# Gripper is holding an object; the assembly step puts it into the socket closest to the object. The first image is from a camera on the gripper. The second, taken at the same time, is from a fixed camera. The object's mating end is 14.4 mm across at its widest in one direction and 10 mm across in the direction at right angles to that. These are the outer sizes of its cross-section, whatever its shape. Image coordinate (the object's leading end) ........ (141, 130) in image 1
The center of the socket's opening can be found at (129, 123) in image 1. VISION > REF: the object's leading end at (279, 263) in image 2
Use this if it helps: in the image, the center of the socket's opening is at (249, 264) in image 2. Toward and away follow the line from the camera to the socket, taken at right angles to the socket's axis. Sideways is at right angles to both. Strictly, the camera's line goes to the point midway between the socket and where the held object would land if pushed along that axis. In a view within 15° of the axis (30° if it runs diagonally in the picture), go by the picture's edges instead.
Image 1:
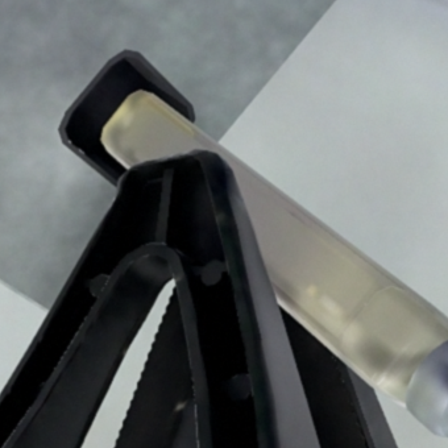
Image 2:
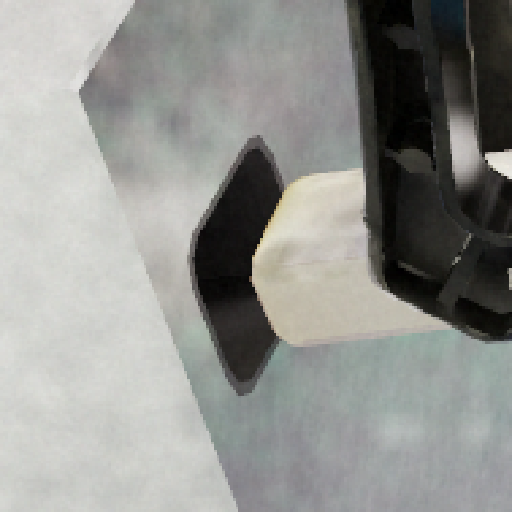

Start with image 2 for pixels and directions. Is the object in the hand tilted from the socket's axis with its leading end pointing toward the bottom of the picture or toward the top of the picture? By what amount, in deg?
2 degrees down
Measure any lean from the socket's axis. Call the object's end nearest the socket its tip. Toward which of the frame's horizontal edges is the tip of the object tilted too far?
Toward the bottom edge
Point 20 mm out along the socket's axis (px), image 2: (460, 245)
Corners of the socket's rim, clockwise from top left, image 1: (126, 47), (197, 116), (132, 194), (56, 131)
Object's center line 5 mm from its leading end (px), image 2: (331, 257)
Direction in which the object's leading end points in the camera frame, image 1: [-0.47, -0.40, 0.79]
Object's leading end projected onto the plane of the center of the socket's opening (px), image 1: (130, 122)
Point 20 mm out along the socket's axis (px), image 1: (215, 189)
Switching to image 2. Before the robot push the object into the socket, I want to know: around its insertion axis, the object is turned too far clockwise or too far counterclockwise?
Too far counterclockwise
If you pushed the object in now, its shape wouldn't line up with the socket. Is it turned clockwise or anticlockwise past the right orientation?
It's turned anticlockwise past it.
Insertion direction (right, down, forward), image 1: [-0.50, -0.38, 0.78]
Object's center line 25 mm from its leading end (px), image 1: (251, 220)
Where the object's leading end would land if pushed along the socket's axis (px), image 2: (251, 266)
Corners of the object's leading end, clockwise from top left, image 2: (283, 172), (321, 257), (275, 356), (237, 270)
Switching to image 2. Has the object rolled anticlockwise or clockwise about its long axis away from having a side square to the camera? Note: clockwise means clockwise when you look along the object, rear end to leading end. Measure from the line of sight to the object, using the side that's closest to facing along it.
Anticlockwise
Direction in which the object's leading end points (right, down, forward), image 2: [-0.86, 0.12, 0.49]
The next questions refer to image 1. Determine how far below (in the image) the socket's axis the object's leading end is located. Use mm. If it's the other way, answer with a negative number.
-0.2
